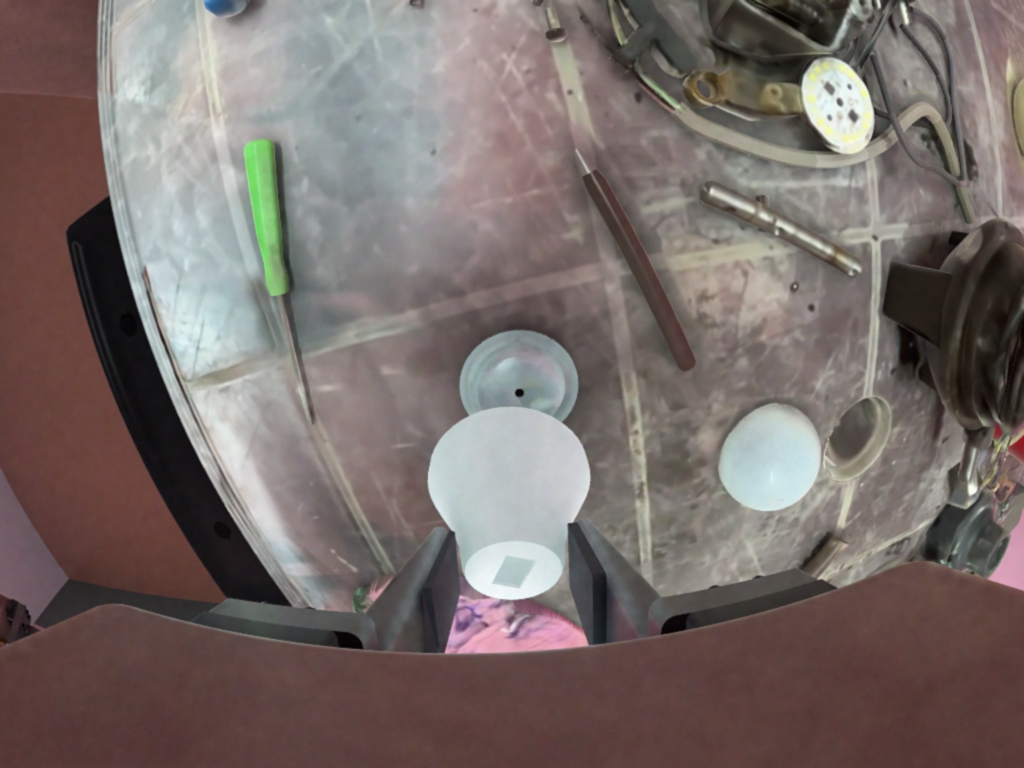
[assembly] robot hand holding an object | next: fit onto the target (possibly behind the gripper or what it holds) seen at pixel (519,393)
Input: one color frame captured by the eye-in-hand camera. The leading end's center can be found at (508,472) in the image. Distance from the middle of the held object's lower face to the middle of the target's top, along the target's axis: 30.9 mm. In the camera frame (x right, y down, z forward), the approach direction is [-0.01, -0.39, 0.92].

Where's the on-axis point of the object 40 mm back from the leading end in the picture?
(512,554)

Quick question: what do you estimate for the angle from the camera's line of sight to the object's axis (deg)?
39°

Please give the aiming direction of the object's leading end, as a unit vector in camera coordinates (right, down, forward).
[-0.04, -0.46, 0.89]

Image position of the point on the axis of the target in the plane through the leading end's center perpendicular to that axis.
(522,429)

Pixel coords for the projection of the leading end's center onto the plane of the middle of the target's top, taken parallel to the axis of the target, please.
(508,431)

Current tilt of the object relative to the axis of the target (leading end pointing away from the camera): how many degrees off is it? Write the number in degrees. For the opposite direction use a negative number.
-5

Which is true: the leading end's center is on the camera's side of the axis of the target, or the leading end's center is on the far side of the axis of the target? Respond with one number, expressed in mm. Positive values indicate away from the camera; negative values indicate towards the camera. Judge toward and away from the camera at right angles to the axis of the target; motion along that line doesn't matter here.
18.0

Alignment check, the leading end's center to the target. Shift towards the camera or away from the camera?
Towards

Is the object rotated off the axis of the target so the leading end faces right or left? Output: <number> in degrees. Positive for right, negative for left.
-1
